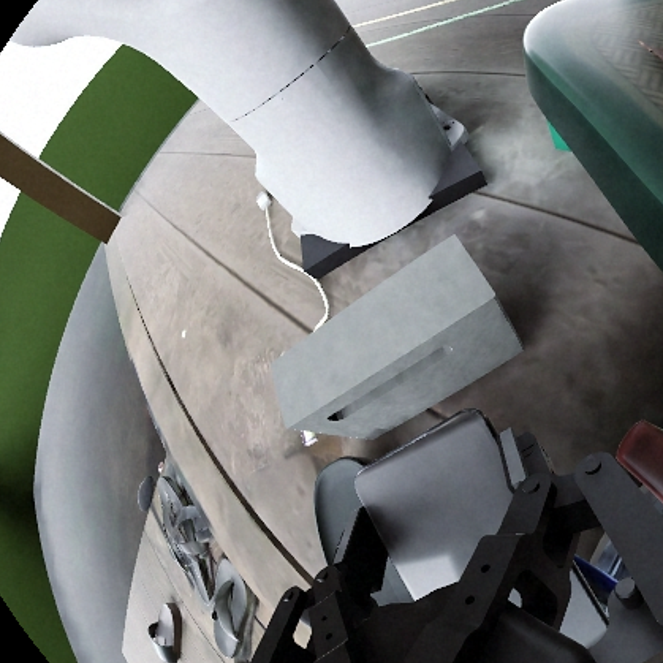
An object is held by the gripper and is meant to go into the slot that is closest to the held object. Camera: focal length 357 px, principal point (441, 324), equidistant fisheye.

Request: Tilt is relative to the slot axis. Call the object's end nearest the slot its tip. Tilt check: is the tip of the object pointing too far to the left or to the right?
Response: left

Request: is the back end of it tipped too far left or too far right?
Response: right

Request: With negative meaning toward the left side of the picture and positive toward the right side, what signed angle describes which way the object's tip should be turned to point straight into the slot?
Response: +3°

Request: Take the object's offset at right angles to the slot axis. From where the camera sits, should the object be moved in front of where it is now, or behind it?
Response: behind

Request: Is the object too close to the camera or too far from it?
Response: Too close

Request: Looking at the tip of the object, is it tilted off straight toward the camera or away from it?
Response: Toward
